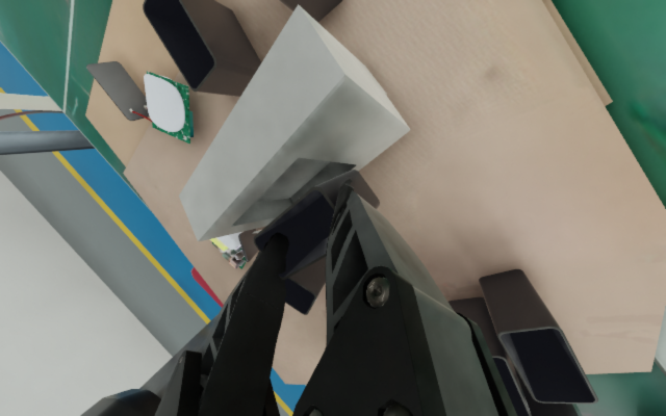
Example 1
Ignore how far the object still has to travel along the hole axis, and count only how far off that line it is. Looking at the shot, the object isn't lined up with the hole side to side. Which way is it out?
Right

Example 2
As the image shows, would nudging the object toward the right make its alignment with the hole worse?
Yes

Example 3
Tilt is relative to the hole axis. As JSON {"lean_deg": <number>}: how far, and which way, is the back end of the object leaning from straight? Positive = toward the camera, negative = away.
{"lean_deg": -11}

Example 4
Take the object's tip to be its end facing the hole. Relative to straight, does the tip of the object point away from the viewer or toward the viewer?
toward

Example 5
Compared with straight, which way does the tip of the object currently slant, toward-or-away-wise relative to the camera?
Toward the camera

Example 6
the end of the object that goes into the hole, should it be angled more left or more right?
right
